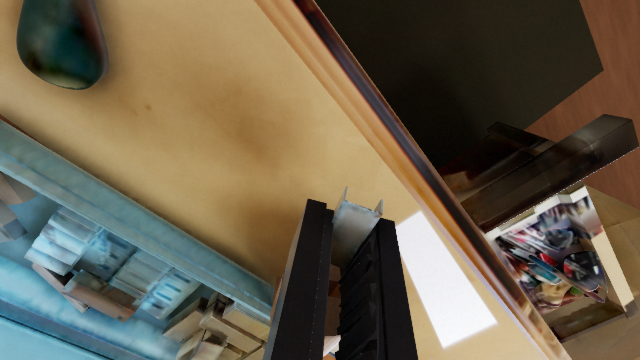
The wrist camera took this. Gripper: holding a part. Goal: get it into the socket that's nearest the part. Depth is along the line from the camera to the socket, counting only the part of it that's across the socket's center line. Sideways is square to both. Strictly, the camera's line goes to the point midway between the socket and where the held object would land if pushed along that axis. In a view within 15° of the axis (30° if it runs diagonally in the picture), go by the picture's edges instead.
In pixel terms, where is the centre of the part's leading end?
(330, 256)
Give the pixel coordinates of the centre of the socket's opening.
(325, 287)
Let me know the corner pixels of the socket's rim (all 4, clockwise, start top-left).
(311, 276), (339, 281), (339, 298), (309, 293)
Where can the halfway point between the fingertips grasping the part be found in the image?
(338, 235)
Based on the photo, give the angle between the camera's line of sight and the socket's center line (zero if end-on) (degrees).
29
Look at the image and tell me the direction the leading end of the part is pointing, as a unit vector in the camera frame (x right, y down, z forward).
[-0.26, 0.70, 0.66]
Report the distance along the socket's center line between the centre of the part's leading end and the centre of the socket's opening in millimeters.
18.7 mm
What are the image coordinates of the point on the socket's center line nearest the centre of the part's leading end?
(338, 265)
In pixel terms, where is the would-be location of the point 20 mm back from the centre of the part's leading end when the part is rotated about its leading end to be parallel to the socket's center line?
(347, 225)
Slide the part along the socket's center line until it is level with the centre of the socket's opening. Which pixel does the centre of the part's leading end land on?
(318, 278)
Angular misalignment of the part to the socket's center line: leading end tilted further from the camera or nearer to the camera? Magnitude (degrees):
0°
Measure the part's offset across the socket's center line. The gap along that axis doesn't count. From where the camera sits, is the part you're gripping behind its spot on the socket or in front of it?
Behind
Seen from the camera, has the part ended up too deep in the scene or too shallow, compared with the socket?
Too deep
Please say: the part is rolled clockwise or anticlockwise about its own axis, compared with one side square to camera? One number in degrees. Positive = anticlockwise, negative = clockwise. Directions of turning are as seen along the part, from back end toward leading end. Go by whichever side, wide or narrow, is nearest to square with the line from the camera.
16
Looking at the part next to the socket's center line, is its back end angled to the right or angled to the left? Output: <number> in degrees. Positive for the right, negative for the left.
1
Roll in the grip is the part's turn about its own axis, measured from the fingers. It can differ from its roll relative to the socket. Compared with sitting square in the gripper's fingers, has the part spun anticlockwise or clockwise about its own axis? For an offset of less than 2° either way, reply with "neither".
clockwise
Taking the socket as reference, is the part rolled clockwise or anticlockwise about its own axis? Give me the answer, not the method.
clockwise
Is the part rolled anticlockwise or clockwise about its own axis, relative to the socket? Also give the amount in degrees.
10° clockwise
